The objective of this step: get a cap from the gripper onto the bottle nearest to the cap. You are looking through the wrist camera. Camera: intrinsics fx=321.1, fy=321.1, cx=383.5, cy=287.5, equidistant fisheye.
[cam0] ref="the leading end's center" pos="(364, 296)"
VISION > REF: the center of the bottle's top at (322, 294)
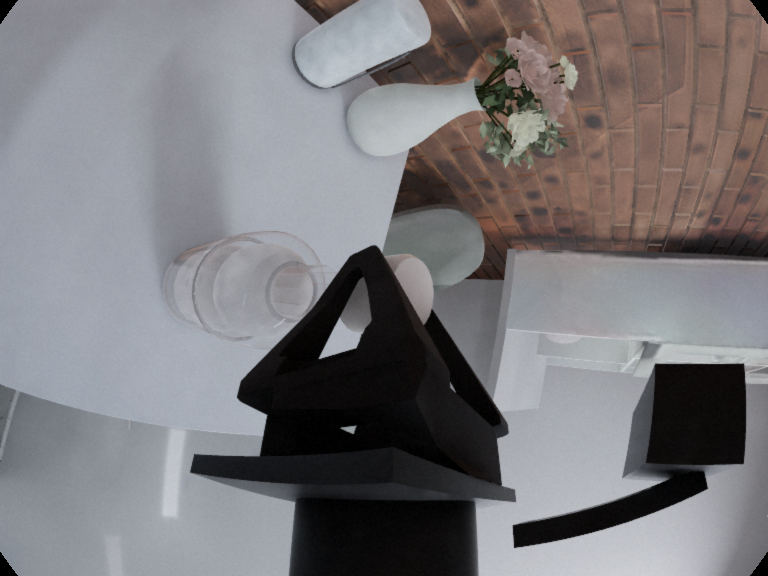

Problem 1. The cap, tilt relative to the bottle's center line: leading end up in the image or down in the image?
down
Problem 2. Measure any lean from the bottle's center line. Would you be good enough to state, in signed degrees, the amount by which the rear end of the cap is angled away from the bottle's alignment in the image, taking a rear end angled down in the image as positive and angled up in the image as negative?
-3.5°
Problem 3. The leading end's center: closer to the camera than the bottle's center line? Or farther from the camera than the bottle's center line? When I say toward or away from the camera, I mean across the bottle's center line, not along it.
farther
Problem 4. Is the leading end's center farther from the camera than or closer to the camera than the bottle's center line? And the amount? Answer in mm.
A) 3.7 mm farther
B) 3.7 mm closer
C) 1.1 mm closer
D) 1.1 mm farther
A
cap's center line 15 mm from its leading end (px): (388, 295)
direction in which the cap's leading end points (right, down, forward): [-0.77, 0.03, 0.64]
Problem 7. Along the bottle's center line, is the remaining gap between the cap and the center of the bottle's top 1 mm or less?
no
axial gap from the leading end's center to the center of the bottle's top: 27.4 mm
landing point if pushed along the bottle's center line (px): (327, 293)
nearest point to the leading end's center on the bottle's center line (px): (359, 296)
